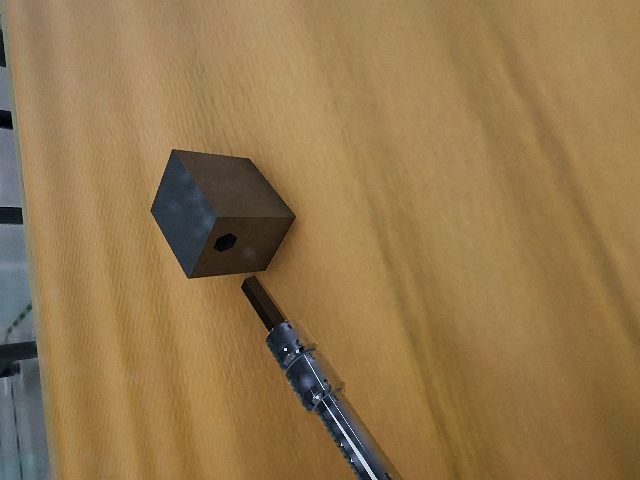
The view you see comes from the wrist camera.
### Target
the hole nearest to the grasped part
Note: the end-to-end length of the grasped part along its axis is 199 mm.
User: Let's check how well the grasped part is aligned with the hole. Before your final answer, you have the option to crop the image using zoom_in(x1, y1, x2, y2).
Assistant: zoom_in(170, 180, 350, 360)
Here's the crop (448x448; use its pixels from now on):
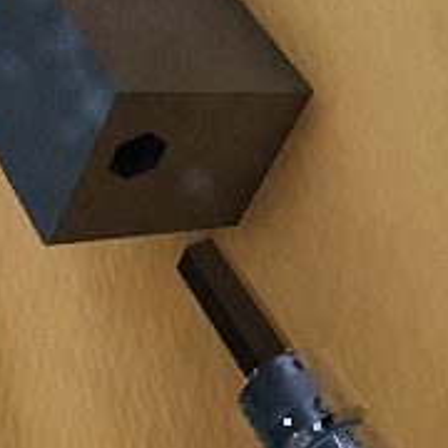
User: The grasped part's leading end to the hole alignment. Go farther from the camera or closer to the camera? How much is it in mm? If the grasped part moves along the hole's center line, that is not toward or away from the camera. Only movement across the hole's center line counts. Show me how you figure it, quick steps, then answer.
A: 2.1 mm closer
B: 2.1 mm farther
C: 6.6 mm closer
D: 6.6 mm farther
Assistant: Leading end at [197, 252], hole at [137, 156]
Gap along the axis ≈ 20.0 mm
Pushed straight in, it lands at [131, 149]
Its miss has a component of 9.2 px closer to the camera
Scale that way ≈ 4.31 px/mm
Offset = 9.2 / 4.31 = 2.1 mm
Answer: B
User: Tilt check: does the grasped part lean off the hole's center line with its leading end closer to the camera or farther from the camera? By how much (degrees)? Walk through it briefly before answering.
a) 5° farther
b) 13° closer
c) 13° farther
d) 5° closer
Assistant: If it were straight, the grasped part would be seen about 59° from end-on
It's seen about 54° from end-on
Its tail end leans 59 - 54 = 5° closer to the camera, so its leading end points farther from the camera
Answer: a
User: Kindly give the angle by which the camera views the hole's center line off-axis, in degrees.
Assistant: 53°
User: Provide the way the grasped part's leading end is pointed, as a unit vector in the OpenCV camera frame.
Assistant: [-0.54, -0.63, 0.56]
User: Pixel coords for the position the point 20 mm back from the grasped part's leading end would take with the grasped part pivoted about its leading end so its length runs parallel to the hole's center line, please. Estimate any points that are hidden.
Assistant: [274, 370]
